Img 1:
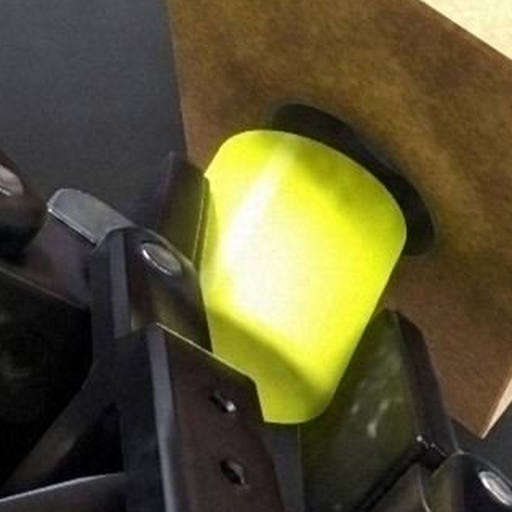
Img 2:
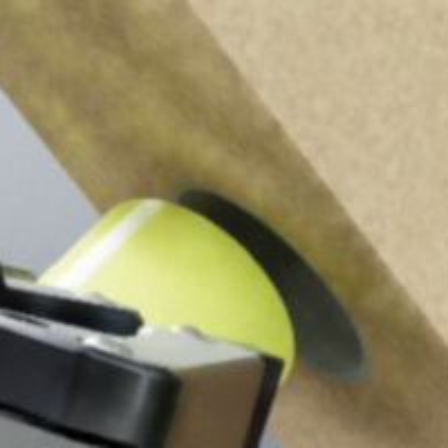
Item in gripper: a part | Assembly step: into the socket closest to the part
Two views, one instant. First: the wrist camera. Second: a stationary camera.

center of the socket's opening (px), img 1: (351, 182)
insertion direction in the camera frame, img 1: [0.63, -0.67, 0.40]
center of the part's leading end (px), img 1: (310, 200)
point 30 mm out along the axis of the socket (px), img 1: (222, 322)
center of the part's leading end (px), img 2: (195, 297)
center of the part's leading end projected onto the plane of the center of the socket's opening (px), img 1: (346, 161)
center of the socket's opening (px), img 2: (269, 282)
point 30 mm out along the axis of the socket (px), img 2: (108, 444)
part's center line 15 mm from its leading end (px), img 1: (267, 280)
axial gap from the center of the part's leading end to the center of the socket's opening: 8.6 mm
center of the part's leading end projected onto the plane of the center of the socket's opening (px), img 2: (241, 251)
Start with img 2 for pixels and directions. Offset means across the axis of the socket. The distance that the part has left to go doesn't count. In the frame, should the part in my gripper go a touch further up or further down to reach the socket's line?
down
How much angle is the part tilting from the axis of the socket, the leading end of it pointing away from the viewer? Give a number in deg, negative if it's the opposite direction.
16
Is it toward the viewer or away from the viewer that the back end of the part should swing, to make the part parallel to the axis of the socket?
away
